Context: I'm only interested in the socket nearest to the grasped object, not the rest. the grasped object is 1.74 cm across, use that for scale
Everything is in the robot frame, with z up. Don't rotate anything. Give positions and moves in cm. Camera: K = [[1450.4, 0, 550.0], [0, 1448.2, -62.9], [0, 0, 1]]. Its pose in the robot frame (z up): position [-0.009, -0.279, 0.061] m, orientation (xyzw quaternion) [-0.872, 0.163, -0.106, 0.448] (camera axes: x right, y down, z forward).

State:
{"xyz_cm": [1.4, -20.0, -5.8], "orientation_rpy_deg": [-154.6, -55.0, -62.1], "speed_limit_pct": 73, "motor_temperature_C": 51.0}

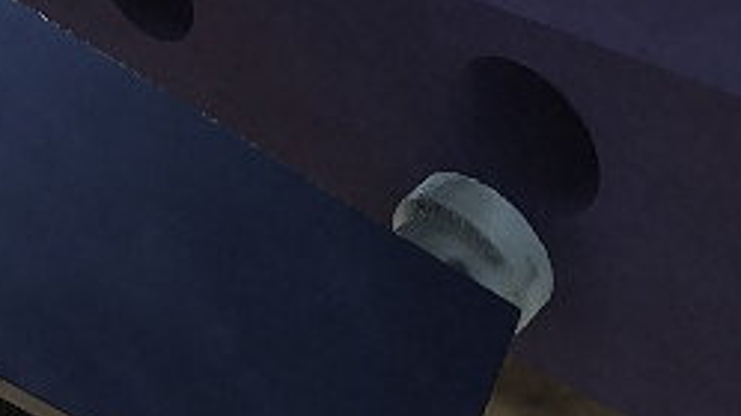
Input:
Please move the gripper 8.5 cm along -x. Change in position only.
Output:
[-8.5, 0.0, 0.0]
